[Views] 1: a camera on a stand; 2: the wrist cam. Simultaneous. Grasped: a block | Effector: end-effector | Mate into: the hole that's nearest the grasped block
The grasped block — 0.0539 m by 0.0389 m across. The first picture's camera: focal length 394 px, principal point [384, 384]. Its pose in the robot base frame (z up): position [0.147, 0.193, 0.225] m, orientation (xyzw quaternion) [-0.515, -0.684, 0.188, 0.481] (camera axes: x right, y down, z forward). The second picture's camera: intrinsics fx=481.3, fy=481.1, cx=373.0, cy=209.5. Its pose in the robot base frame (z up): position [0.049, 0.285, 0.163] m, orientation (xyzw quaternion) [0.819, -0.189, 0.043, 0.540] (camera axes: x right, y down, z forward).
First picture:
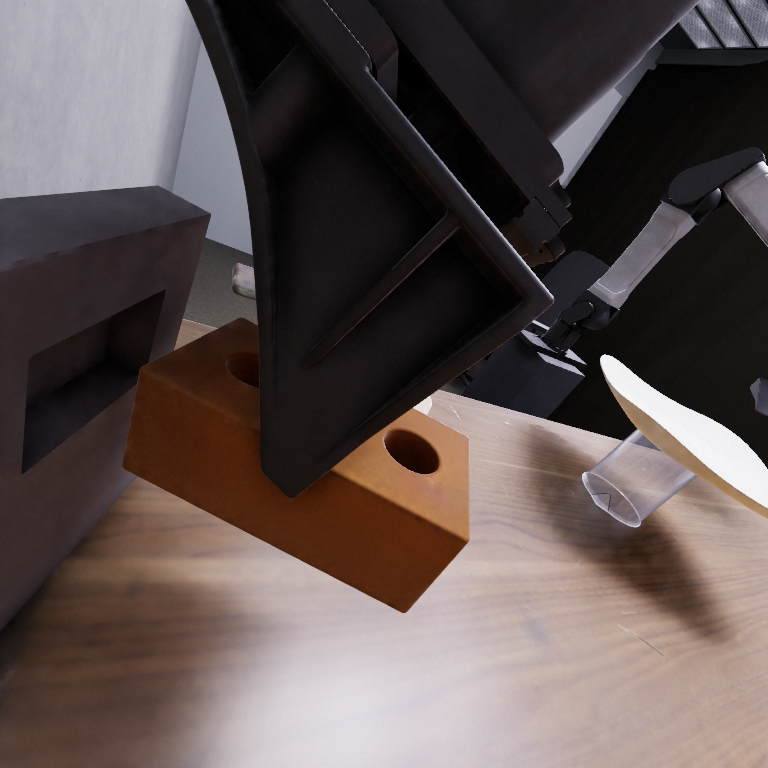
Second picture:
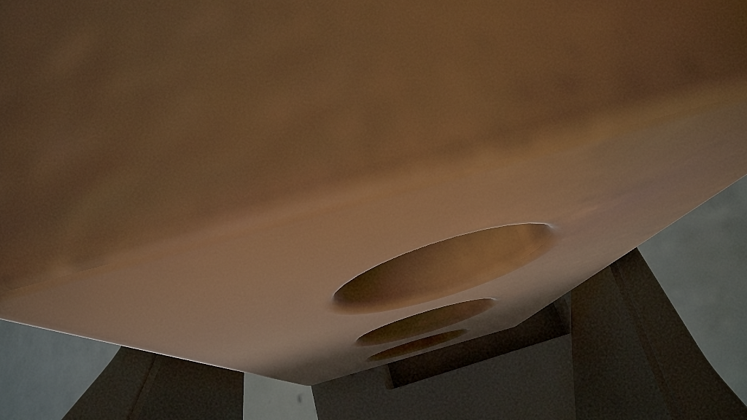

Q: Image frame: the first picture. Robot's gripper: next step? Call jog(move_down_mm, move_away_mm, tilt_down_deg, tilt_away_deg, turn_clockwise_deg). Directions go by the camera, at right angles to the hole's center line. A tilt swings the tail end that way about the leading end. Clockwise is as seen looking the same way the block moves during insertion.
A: jog(7.1, -14.4, -4, 8, -1)
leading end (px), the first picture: [186, 383]
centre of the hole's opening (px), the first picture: [102, 370]
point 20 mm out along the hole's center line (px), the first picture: [167, 398]
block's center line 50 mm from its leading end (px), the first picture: [313, 450]
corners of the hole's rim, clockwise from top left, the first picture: [28, 357], [166, 288], [144, 377], [21, 475]
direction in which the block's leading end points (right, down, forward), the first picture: [-0.88, -0.47, -0.02]
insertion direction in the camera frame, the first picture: [-0.88, -0.44, -0.17]
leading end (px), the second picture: [391, 280]
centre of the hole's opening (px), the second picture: [456, 292]
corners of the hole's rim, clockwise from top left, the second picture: [351, 260], [520, 203], [579, 330], [386, 391]
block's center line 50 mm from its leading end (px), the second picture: [389, 207]
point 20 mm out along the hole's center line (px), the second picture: [453, 275]
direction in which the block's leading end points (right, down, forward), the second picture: [0.04, 0.38, 0.93]
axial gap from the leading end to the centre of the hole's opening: 19 mm
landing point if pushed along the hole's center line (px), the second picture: [401, 296]
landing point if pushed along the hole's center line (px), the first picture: [132, 358]
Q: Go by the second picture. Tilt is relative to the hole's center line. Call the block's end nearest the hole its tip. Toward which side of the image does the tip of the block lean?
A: Left
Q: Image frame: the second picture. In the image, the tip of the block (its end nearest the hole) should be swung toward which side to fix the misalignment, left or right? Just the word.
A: right
